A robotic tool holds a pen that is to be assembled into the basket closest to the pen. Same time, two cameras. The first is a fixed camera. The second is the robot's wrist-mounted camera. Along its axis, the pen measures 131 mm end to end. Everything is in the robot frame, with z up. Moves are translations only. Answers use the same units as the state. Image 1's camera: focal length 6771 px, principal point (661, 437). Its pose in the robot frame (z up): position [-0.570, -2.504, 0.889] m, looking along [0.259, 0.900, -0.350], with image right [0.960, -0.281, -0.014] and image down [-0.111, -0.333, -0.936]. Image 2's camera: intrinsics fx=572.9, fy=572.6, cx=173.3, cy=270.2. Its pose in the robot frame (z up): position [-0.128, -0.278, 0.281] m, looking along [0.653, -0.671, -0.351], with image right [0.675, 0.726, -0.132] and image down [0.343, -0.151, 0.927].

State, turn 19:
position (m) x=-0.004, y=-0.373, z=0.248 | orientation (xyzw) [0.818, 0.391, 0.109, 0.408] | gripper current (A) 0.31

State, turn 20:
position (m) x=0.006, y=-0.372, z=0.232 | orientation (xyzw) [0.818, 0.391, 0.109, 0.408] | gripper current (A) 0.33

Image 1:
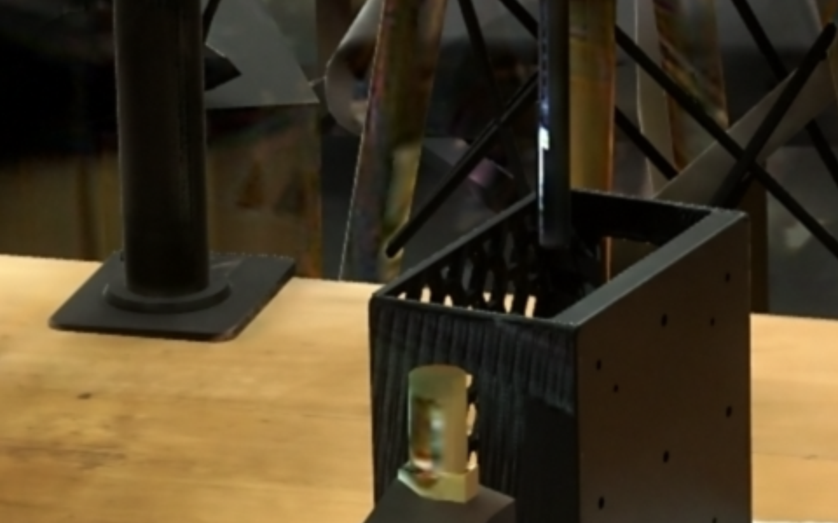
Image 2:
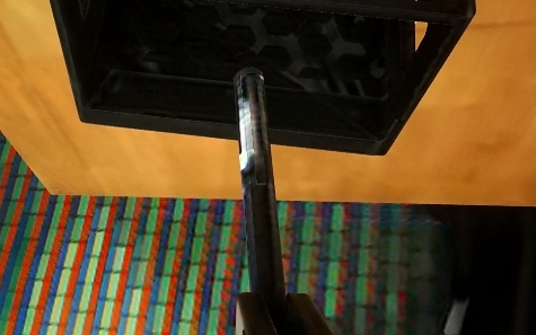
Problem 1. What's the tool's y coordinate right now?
-0.372

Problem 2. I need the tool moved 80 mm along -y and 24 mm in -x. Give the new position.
x=-0.018, y=-0.452, z=0.232
